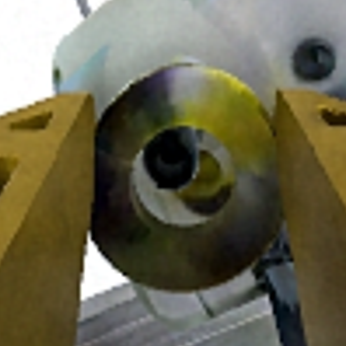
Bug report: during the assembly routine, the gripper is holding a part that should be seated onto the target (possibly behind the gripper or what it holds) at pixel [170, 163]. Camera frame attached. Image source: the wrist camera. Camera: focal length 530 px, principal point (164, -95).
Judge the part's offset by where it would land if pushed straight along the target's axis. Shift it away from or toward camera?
Away

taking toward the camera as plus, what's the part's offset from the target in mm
+2.7 mm

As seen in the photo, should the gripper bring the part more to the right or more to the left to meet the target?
It should bring it more to the left.
